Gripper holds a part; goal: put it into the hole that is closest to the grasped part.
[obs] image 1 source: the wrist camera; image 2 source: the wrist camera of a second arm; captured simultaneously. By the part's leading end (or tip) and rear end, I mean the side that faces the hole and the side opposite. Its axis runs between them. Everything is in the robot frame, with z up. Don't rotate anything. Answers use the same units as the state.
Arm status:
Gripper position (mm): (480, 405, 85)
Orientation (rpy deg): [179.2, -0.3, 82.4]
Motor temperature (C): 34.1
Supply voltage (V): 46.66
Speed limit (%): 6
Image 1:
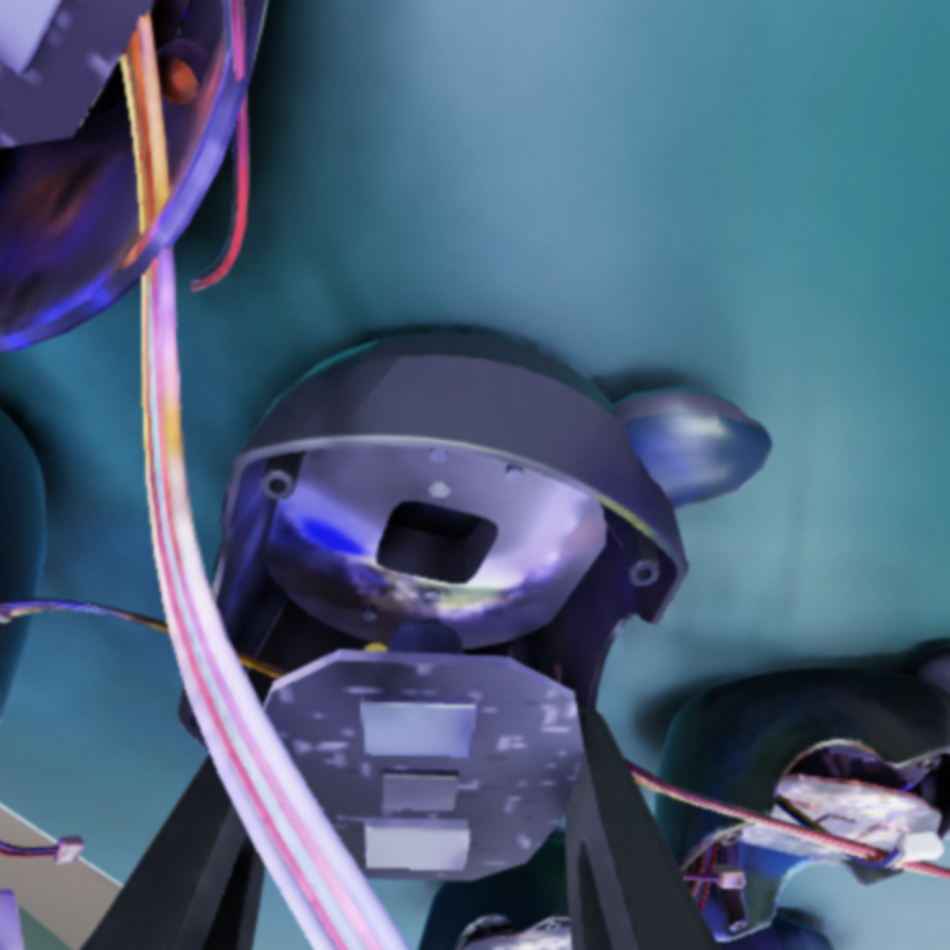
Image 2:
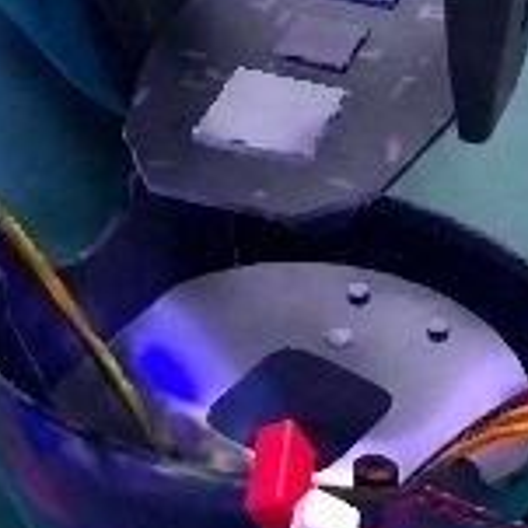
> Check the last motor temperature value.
34.1 C

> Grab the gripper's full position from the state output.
(480, 405, 85)

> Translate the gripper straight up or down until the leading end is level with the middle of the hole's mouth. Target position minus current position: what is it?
(0, 0, -28)

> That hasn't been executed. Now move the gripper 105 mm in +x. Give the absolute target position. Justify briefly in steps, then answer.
Now at (480, 405, 85)
Move by (105, 0, 0)
x: 480 + 105 = 585
y: 405 + 0 = 405
z: 85 + 0 = 85
=> (585, 405, 85)
